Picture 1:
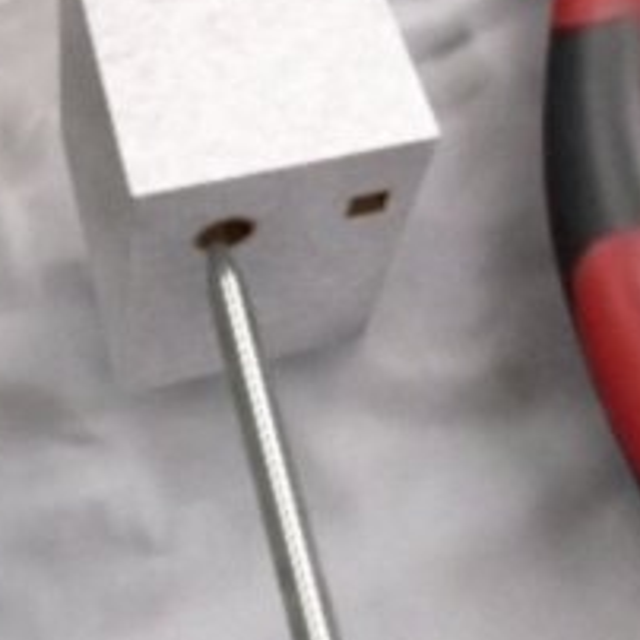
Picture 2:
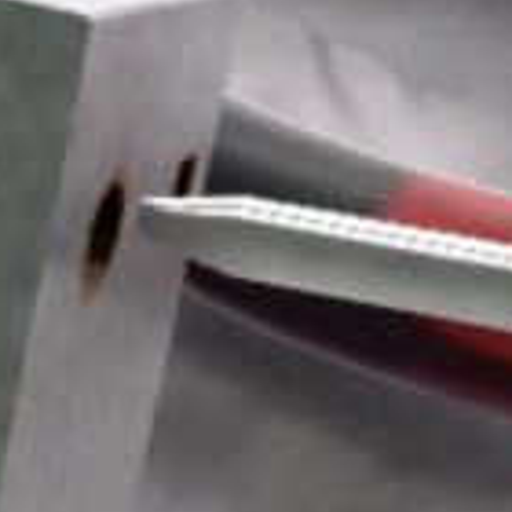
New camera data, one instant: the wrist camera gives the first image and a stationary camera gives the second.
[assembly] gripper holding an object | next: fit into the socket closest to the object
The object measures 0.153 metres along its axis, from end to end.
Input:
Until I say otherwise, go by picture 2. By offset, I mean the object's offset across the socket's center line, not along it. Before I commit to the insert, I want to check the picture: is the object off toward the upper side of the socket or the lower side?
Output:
It's off toward the upper side in the picture.
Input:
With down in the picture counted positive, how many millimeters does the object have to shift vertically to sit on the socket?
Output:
1.7 mm
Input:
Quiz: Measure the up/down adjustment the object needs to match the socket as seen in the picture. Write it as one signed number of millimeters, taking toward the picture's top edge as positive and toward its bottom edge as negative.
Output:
-1.7 mm
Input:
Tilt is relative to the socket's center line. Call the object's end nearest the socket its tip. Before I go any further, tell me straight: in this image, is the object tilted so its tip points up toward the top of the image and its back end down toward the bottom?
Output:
No
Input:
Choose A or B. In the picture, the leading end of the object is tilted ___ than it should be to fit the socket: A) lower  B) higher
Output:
A
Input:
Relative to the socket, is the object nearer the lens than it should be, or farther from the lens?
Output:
Nearer
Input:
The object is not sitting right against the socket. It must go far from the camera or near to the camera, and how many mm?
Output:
Far from the camera, by 2.5 mm.
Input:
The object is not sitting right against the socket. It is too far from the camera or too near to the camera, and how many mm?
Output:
Too near to the camera, by 2.5 mm.
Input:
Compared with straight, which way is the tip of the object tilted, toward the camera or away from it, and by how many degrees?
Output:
Away from the camera, 3°
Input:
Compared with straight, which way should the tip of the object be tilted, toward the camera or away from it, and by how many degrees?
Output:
Toward the camera, 3°
